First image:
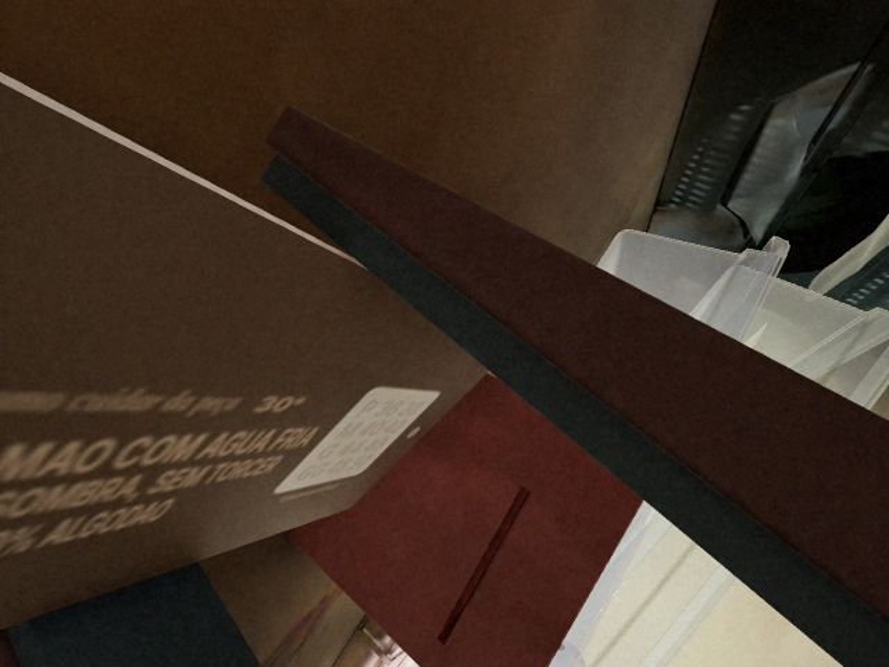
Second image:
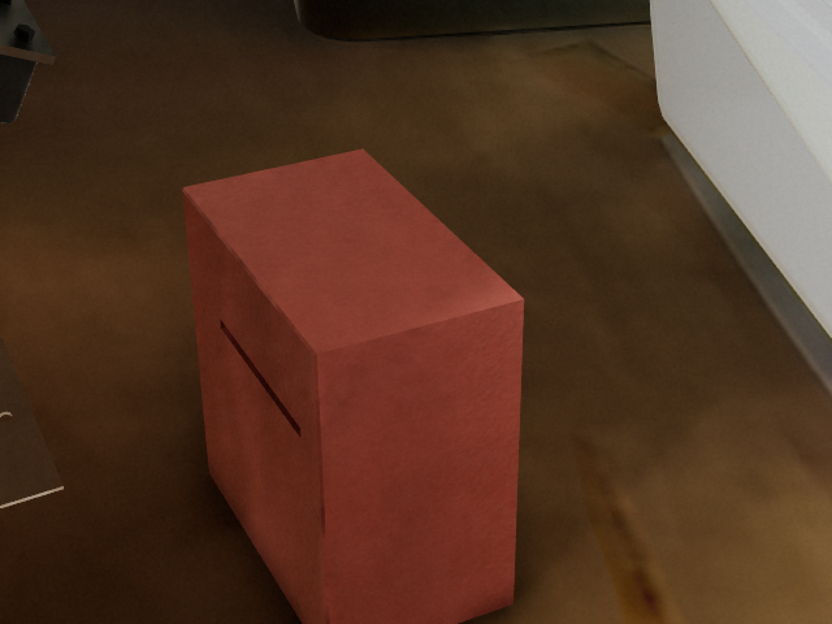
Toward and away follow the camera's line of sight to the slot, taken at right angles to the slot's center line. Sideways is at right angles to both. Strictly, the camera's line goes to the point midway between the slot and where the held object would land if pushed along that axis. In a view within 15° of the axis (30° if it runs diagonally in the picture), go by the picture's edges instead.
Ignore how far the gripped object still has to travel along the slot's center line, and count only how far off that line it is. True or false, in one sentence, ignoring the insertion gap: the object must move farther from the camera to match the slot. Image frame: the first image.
True, it must move farther from the camera.
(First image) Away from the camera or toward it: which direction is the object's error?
Toward the camera.
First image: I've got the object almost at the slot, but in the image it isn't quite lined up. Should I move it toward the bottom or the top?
bottom
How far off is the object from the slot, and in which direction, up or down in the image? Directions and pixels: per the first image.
33.1 mm up
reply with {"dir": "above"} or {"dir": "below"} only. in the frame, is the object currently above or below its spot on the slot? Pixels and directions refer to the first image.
{"dir": "above"}
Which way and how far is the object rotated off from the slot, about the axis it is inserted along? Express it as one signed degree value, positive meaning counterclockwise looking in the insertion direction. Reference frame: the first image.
-17°
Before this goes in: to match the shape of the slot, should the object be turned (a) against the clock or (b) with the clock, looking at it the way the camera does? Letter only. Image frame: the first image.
a
